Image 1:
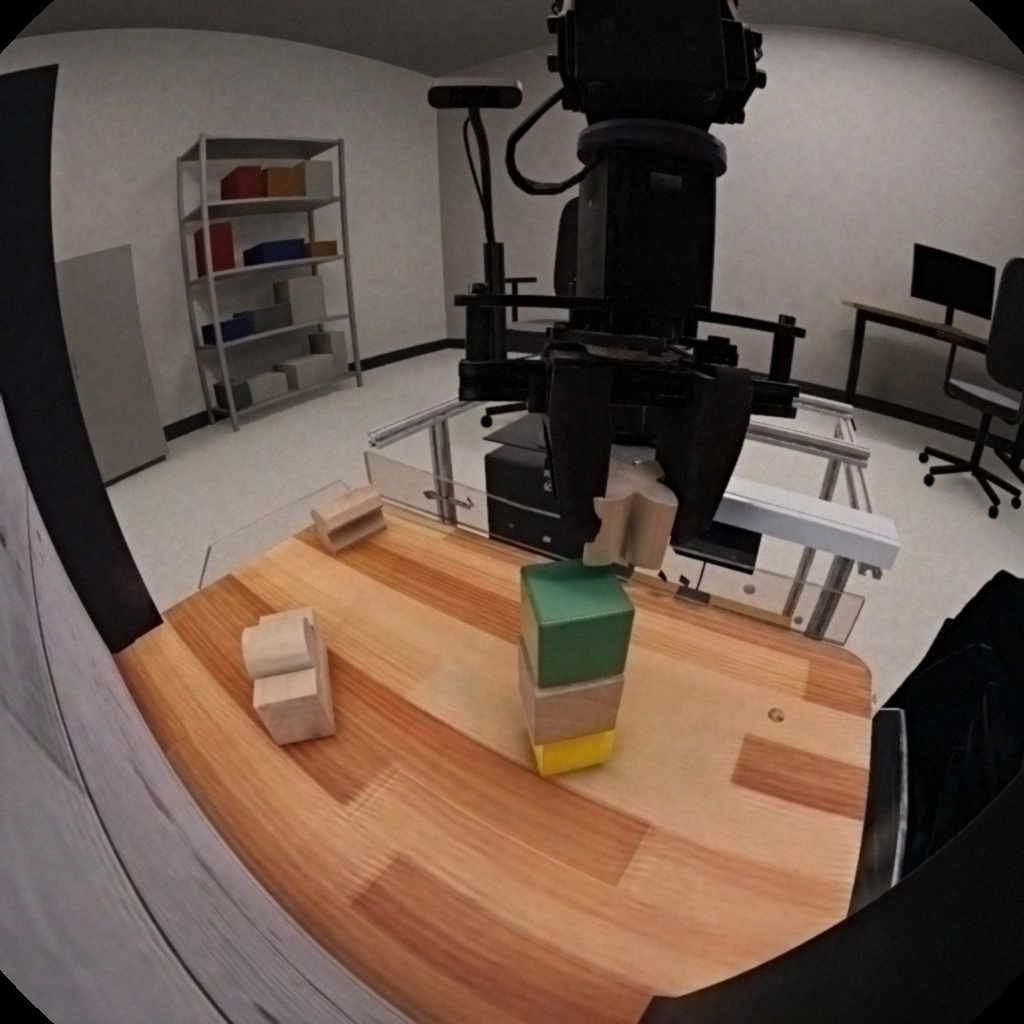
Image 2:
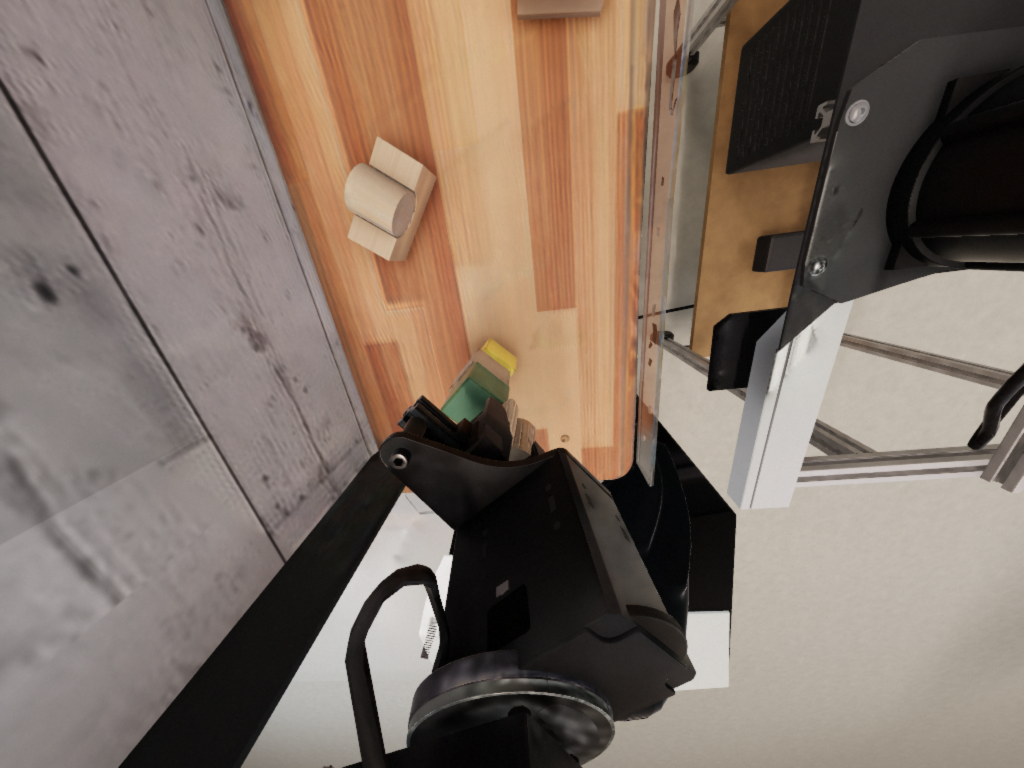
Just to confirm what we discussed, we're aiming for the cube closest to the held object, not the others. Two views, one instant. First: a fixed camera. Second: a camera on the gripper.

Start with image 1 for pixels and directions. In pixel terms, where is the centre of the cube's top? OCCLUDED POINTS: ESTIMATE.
(575, 585)
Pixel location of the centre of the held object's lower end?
(620, 543)
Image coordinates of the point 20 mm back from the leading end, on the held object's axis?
(630, 490)
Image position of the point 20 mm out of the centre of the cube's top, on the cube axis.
(578, 528)
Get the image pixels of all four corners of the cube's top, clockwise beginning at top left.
(519, 564), (604, 553), (637, 608), (539, 625)
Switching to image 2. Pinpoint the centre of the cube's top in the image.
(473, 409)
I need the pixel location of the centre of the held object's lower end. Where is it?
(506, 421)
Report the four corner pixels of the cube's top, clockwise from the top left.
(468, 376), (508, 407), (477, 439), (438, 411)
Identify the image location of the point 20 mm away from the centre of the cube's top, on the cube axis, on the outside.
(467, 427)
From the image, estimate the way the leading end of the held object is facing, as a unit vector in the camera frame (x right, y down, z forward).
[0.11, -0.49, 0.87]
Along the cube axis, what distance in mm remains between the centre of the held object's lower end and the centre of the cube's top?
6.6 mm
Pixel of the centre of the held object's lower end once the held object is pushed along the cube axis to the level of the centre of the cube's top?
(507, 416)
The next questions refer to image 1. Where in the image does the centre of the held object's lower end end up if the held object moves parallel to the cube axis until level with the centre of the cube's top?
(619, 560)
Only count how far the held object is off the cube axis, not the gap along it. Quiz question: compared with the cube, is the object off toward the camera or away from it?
Away from it
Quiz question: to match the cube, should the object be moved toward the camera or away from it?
Toward it
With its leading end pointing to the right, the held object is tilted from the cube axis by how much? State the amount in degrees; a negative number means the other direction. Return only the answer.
-4
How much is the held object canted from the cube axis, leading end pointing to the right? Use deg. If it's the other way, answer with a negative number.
-4
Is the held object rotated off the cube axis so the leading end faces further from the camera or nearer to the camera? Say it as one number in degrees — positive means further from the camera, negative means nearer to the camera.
7
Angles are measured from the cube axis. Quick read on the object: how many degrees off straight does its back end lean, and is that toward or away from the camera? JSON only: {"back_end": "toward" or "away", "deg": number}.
{"back_end": "toward", "deg": 7}
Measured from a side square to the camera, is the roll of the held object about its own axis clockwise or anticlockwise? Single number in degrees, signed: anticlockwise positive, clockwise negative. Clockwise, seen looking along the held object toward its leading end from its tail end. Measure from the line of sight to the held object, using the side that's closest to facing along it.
11
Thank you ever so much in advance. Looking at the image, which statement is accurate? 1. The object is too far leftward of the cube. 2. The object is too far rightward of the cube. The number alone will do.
2
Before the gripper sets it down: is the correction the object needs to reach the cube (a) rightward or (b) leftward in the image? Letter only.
b
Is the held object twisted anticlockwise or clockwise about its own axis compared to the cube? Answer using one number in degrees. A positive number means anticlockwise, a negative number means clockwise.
-16
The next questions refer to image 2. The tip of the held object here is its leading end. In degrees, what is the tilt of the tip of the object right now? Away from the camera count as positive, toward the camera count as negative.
-7°
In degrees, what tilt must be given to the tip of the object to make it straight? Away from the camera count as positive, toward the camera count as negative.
+7°
